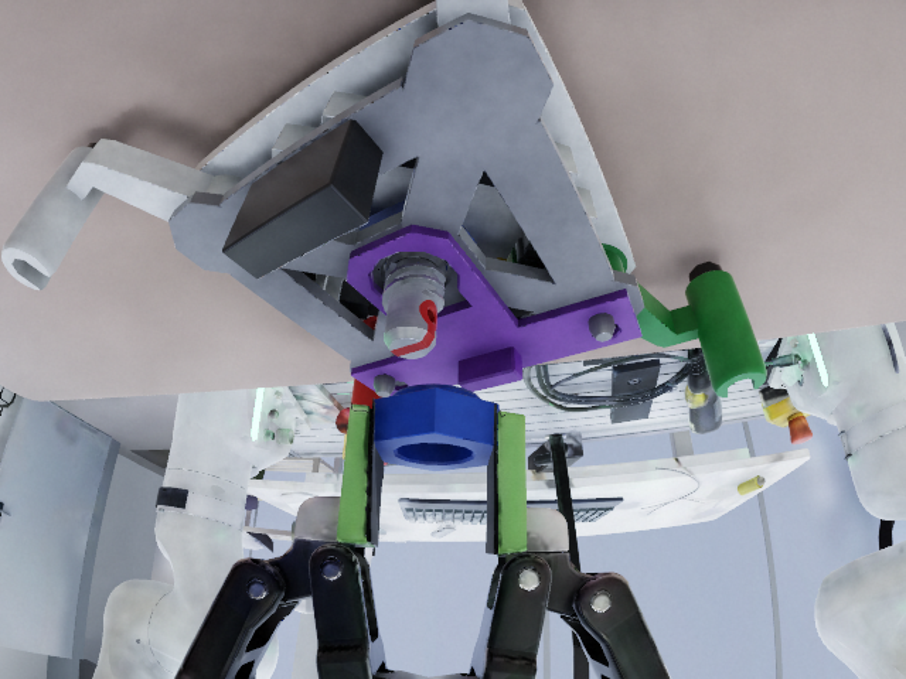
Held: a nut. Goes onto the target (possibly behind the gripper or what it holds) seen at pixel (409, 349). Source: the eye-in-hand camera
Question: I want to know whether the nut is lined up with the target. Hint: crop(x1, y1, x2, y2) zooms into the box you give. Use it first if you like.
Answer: crop(320, 280, 520, 480)
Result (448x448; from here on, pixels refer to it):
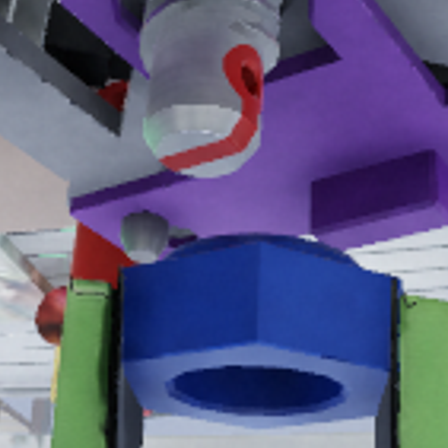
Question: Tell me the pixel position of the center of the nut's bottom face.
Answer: [261, 273]
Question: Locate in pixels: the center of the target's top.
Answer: [200, 155]
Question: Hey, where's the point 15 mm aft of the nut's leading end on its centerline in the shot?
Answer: [257, 385]
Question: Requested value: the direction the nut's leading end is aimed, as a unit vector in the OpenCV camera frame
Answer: [0.02, -0.87, 0.50]
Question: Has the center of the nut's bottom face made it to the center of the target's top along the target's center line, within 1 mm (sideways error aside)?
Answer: no
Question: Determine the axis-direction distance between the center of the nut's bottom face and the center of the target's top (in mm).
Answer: 16.0 mm
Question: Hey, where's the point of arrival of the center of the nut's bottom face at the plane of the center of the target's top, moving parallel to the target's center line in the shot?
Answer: [265, 167]
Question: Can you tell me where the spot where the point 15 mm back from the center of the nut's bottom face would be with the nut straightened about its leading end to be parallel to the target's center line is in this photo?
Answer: [257, 383]
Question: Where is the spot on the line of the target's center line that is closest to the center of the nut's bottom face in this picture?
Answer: [191, 262]
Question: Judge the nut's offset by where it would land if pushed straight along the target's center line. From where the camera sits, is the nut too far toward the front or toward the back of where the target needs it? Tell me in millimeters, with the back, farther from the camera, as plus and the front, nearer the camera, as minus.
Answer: +2.1 mm
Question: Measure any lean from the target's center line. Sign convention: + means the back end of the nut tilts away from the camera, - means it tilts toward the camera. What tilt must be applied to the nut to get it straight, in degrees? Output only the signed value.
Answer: -3
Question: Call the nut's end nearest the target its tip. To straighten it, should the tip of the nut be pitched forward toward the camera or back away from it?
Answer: The tip should be pitched back away from the camera.
